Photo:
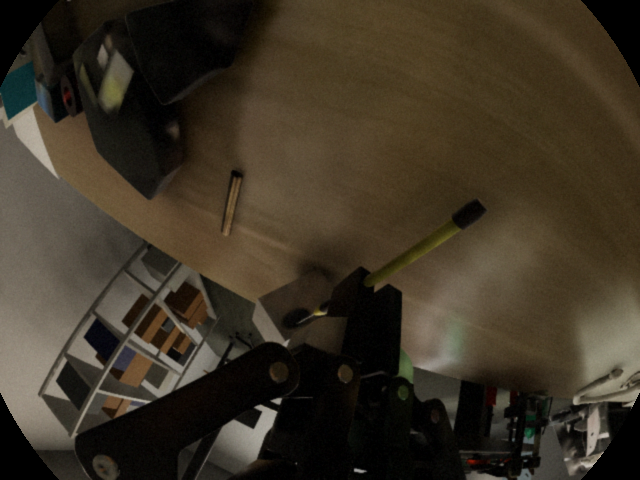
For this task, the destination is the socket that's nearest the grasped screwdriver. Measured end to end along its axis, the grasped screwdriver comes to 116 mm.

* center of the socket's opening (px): (296, 318)
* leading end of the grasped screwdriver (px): (295, 323)
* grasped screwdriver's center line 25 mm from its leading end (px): (317, 312)
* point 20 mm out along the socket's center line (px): (305, 307)
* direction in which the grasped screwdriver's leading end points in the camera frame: [-0.51, 0.51, 0.69]
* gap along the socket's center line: 0.66 cm
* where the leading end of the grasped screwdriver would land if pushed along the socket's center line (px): (293, 326)
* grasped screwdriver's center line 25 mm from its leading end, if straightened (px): (307, 309)
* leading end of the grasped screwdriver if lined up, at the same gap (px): (299, 315)

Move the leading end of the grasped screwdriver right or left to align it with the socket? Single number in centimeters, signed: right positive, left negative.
0.19

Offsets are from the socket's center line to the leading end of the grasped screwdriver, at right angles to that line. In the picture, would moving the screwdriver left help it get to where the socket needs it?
No

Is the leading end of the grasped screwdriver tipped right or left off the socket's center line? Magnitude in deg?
left, 12 degrees

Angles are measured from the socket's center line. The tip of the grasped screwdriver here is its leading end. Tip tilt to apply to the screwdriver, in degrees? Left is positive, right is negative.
-12°

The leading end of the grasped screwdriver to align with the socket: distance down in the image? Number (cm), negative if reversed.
-0.59

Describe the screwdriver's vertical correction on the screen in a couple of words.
Move it up
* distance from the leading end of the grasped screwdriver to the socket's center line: 0.62 cm
